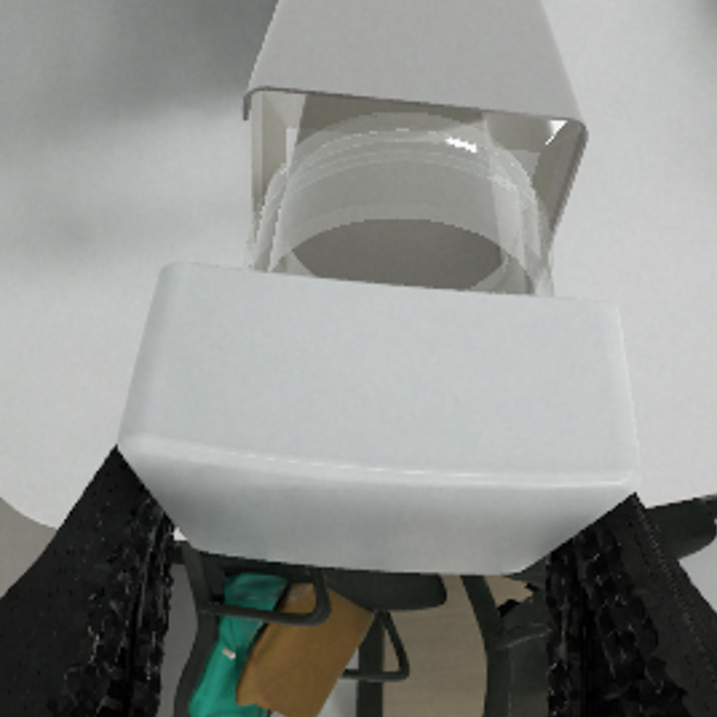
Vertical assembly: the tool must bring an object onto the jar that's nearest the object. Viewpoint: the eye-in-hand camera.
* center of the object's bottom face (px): (375, 384)
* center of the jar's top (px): (399, 318)
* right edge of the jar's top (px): (553, 320)
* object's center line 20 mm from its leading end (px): (368, 508)
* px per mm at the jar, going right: 6.0
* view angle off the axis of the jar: 51°
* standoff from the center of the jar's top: 14 mm
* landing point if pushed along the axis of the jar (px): (378, 318)
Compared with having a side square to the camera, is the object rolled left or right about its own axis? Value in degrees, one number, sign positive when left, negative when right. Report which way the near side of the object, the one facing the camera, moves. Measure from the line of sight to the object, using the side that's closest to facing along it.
-3
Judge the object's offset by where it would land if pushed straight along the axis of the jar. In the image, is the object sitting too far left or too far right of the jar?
Left
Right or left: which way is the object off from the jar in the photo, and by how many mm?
Left, 3 mm
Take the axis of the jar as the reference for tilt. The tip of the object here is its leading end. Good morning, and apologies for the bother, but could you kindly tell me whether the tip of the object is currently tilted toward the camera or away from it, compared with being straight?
Toward
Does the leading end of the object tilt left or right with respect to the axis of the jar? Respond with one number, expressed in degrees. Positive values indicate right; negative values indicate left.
+1
